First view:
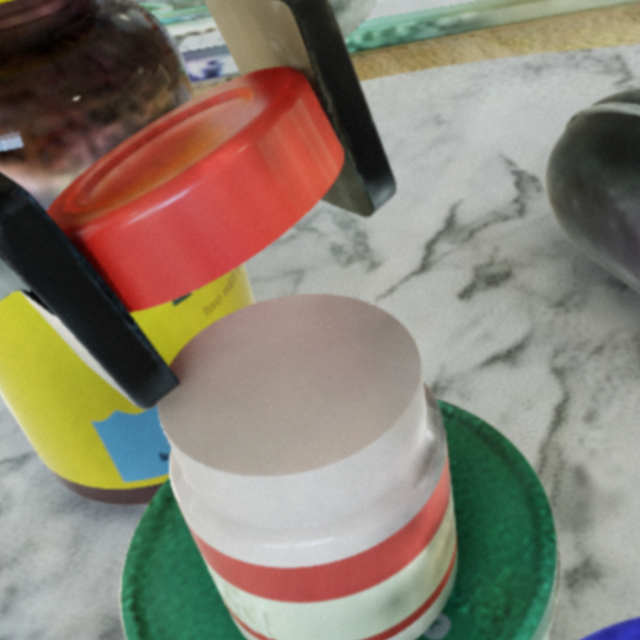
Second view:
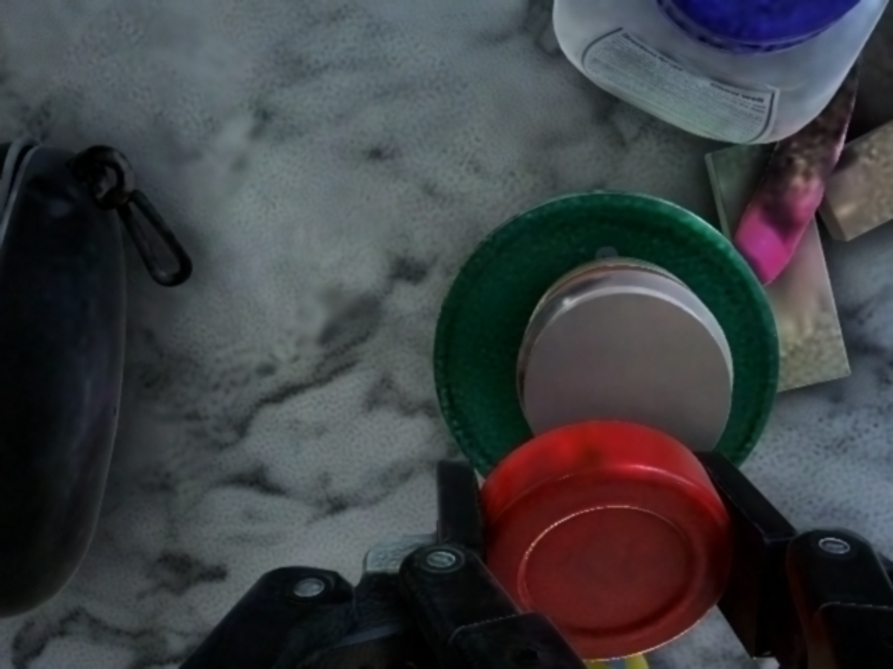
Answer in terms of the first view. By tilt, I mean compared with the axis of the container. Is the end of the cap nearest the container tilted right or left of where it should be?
right

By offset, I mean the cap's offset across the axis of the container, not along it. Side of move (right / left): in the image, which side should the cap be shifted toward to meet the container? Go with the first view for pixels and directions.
Right

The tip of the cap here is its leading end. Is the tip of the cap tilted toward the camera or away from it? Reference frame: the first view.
toward

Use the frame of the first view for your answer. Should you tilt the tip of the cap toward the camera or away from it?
away

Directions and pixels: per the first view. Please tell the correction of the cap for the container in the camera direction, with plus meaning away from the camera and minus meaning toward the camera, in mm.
-20 mm

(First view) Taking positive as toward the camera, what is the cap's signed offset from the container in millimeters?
-20 mm
